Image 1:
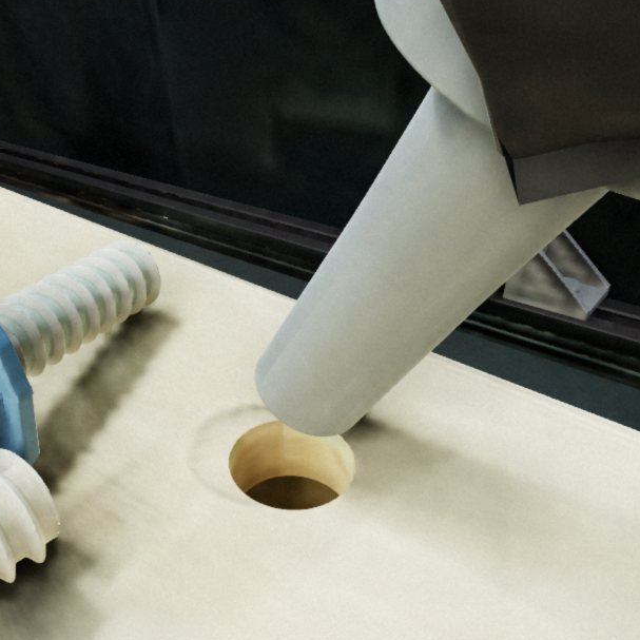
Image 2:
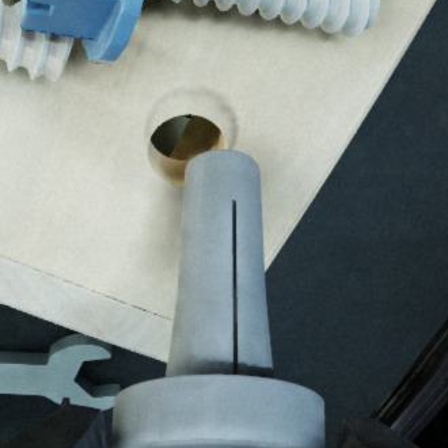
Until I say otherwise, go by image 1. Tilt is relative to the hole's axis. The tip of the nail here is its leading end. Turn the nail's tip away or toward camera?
toward
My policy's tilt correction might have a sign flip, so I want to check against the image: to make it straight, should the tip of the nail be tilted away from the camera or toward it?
The tip should be tilted toward the camera.
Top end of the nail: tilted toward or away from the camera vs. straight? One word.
toward
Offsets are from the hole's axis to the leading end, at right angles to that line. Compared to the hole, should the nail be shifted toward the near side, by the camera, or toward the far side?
Toward the near side, 5.9 mm.
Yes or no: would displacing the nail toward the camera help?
Yes
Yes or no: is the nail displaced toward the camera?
No
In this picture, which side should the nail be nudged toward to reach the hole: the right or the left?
It should be nudged toward the left.
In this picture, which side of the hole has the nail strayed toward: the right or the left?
It has strayed toward the right.
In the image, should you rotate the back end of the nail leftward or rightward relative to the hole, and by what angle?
Leftward, 25.6°
